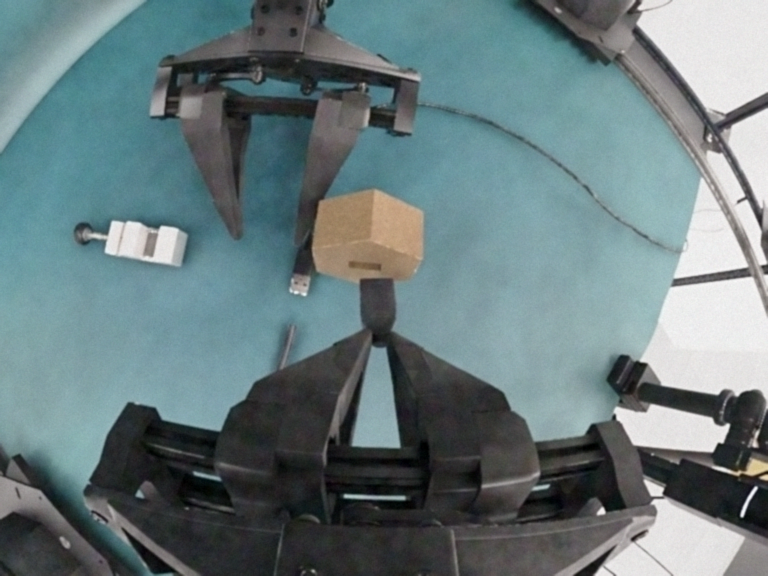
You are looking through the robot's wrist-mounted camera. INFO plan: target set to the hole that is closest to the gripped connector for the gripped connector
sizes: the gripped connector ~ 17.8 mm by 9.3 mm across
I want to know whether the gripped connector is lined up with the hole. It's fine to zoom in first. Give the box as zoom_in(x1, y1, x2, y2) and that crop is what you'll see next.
zoom_in(310, 240, 440, 370)
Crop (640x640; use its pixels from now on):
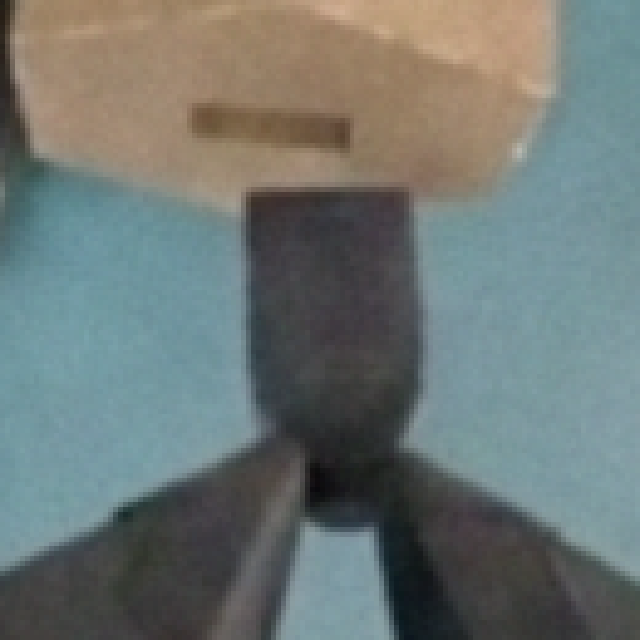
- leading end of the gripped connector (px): [326, 207]
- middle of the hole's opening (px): [272, 128]
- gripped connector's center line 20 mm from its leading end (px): [336, 380]
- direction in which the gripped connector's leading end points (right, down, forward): [-0.06, -0.85, 0.53]
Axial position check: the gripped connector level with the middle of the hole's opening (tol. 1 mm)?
no
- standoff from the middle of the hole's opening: 10.6 mm
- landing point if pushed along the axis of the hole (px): [332, 113]
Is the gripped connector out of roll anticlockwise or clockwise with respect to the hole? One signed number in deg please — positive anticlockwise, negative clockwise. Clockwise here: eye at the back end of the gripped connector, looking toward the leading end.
+2
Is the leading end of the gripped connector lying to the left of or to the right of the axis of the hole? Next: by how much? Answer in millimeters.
6.3 mm right
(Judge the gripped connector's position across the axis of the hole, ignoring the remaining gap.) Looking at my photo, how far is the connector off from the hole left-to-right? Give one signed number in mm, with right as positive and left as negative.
+6.3 mm
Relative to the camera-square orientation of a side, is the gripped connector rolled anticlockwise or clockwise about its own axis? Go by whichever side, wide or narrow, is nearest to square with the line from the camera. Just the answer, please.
clockwise
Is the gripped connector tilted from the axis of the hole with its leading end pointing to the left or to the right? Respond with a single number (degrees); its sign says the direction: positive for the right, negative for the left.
-6
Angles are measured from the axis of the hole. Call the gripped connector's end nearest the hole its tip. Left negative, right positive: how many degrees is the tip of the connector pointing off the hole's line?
-6°
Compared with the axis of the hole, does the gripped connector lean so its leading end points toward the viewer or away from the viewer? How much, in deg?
14 degrees away
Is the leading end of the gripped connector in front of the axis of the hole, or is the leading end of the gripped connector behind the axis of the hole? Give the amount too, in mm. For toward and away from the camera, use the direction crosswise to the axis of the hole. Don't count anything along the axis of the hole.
5.6 mm in front
